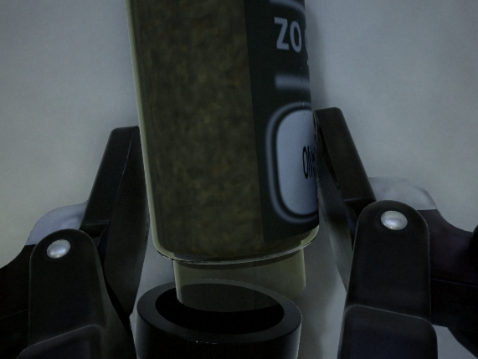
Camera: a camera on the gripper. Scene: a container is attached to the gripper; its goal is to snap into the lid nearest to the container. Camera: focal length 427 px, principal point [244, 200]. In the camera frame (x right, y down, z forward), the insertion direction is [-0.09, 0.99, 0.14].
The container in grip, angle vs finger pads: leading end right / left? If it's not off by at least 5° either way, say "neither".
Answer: neither
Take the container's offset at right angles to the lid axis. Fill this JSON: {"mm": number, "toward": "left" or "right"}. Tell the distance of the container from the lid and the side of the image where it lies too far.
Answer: {"mm": 5.2, "toward": "right"}
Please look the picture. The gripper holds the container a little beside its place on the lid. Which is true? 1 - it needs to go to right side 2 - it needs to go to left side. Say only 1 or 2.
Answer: 2
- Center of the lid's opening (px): [220, 305]
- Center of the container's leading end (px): [241, 286]
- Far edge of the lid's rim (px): [223, 283]
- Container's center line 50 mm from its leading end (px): [223, 98]
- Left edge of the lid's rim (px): [155, 299]
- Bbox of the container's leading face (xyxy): [177, 267, 305, 311]
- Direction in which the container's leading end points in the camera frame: [0.09, 0.99, 0.13]
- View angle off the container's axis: 71°
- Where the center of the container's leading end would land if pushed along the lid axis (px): [239, 307]
